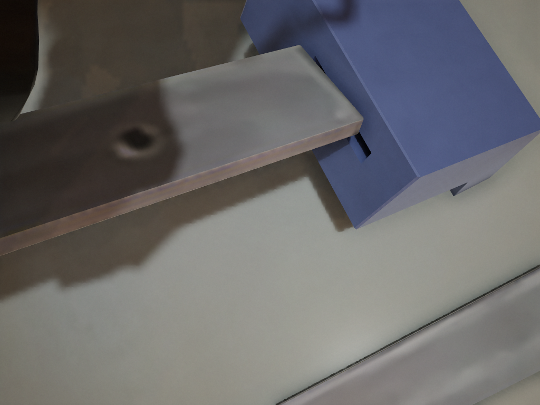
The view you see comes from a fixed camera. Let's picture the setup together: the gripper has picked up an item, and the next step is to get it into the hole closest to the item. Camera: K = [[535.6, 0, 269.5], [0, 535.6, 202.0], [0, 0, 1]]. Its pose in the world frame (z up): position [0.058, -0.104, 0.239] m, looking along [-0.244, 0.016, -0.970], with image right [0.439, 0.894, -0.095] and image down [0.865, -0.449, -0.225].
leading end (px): [330, 86]
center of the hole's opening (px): [337, 109]
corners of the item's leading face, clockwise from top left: [300, 44], [368, 116], [362, 131], [296, 59]
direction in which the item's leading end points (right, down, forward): [0.84, -0.32, 0.44]
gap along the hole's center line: 5 mm
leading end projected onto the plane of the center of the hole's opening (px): [343, 82]

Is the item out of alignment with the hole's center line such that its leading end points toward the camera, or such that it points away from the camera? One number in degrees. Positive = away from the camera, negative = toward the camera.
0

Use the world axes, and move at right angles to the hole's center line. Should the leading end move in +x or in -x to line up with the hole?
+x

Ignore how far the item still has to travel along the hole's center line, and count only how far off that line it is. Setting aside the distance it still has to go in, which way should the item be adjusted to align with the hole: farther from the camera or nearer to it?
Farther

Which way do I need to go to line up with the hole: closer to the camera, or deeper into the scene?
Deeper into the scene.

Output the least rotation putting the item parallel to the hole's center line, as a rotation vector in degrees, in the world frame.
[0, 0, -1]

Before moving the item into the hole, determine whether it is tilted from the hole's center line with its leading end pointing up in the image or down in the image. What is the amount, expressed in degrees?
up, 1°

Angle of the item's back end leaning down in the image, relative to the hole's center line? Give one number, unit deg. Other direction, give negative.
1

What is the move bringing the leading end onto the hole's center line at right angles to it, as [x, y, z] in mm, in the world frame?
[3.5, -3.4, -7.0]

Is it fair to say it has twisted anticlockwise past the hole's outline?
Yes

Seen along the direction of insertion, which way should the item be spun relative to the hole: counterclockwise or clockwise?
It should be spun clockwise.

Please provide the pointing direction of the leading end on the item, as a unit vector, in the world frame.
[-0.01, 0.90, -0.43]
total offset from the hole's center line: 9 mm
